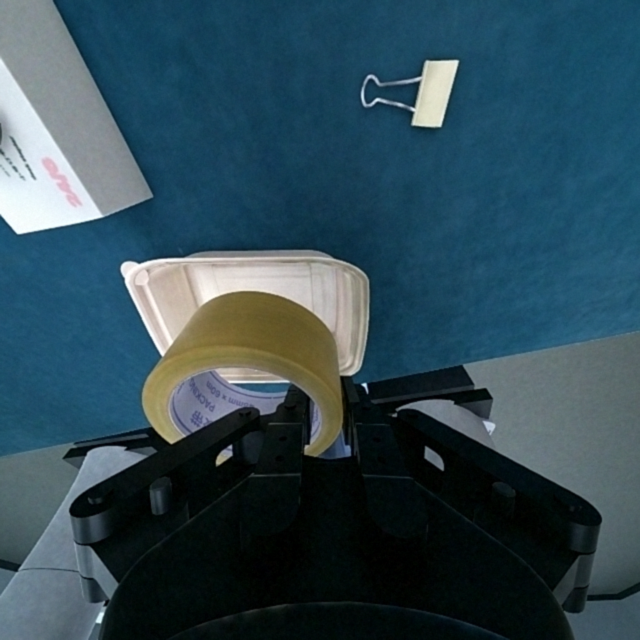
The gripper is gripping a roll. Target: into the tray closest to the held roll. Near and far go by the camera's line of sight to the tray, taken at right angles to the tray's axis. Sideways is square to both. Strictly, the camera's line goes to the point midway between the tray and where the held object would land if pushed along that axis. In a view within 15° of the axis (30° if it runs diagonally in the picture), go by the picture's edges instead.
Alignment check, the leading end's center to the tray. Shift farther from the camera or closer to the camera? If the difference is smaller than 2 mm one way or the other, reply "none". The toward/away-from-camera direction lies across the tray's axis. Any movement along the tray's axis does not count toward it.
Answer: farther
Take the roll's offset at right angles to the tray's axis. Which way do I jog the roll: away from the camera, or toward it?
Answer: away
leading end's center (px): (262, 355)
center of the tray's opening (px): (257, 330)
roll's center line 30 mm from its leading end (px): (253, 390)
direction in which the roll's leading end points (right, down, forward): [0.00, -0.56, 0.83]
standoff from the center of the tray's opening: 45.1 mm
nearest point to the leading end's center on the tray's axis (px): (244, 370)
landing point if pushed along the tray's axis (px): (273, 317)
